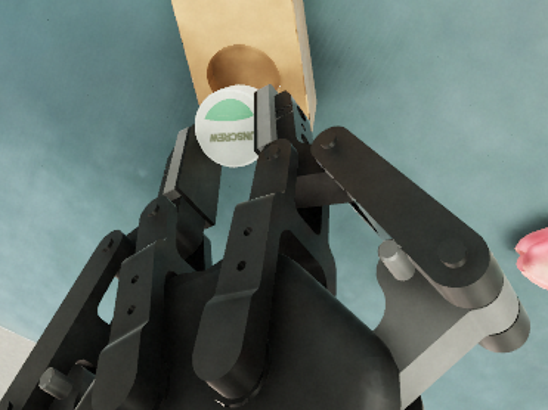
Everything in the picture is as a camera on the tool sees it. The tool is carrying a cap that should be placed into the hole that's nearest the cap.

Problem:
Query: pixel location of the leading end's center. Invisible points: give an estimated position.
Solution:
x=241, y=122

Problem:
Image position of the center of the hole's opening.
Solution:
x=243, y=78

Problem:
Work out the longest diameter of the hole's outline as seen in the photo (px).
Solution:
75

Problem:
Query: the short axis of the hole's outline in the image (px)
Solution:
64

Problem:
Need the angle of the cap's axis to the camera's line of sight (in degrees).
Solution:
21

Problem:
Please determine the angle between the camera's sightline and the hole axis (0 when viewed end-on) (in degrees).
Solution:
32

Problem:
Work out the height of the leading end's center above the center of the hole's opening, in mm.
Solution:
19.9

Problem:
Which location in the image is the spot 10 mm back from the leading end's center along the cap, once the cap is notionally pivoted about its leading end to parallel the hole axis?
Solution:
x=236, y=136

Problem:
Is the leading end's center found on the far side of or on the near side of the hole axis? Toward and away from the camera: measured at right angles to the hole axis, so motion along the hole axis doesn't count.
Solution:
Far side

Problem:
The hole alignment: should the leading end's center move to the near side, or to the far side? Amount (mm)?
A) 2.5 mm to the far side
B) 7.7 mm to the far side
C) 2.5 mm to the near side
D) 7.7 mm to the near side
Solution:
D

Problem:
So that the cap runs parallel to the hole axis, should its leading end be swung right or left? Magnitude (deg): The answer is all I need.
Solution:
14 degrees left

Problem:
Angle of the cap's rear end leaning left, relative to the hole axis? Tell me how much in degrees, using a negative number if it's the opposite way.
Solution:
14

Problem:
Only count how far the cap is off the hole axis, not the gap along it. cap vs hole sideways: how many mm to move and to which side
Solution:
6.7 mm, left

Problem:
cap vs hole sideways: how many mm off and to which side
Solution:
6.7 mm, right

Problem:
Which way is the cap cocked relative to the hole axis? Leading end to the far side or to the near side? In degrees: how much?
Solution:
21 degrees to the far side
